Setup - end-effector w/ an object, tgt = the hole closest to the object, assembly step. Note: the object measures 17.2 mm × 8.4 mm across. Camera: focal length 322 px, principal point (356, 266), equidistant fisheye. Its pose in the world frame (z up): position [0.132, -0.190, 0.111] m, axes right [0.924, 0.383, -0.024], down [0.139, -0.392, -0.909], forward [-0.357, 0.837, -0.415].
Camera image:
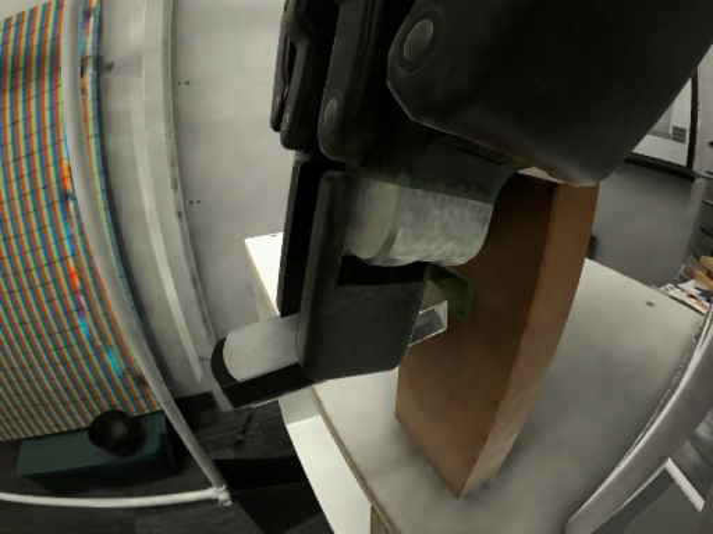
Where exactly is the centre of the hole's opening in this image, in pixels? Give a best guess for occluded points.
(442, 284)
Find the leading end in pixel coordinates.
(437, 293)
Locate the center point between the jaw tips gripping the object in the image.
(332, 339)
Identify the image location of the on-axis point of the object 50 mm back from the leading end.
(241, 366)
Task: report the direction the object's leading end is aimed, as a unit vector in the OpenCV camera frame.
[0.90, -0.30, 0.31]
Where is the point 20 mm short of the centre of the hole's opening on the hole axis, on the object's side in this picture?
(371, 303)
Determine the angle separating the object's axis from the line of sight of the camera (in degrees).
60.2 degrees
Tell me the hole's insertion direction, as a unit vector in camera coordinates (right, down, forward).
[0.91, -0.19, 0.36]
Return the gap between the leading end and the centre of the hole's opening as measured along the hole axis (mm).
2 mm
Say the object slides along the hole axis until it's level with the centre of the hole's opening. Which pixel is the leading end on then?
(443, 291)
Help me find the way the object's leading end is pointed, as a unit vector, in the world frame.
[0.68, 0.72, 0.12]
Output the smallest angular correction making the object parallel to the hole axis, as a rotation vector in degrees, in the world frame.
[-5, 5, 0]
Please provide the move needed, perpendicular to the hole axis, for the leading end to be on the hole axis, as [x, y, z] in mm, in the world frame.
[-0.5, 0.5, 1.7]
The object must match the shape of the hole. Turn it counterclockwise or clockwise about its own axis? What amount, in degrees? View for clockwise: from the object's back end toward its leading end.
clockwise, 0.5 degrees
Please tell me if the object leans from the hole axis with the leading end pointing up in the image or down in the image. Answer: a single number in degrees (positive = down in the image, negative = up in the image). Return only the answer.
-5.8
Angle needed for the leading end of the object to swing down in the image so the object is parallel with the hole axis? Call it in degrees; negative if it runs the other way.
5.8
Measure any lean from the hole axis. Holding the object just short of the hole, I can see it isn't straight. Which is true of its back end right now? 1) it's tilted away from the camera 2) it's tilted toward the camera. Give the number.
1
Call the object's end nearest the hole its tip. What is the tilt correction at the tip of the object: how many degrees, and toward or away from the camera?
3.8° away from the camera
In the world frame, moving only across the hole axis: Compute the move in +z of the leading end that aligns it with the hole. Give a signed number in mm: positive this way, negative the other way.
2
